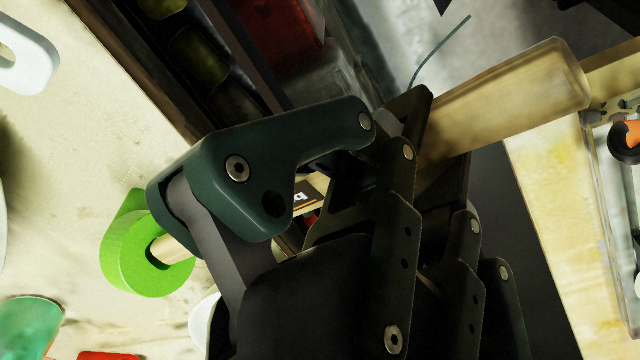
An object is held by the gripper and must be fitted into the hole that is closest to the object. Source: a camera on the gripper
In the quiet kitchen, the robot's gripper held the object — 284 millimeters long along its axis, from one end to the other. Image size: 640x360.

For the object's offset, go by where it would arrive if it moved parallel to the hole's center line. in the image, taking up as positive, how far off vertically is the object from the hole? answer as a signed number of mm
+2.4 mm
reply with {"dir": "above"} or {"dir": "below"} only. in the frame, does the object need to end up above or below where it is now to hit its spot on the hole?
{"dir": "below"}
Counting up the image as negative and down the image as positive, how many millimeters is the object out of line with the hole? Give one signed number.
-2.4 mm
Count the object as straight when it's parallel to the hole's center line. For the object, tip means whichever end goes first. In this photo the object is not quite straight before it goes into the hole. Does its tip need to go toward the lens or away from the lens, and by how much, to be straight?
Toward the lens, 10°
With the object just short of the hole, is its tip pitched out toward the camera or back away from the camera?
Back away from the camera
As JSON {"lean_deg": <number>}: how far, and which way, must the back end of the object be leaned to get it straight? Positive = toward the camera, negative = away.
{"lean_deg": -10}
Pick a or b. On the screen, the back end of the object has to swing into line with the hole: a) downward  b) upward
a
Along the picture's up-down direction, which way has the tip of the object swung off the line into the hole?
Downward
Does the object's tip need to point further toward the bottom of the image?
No
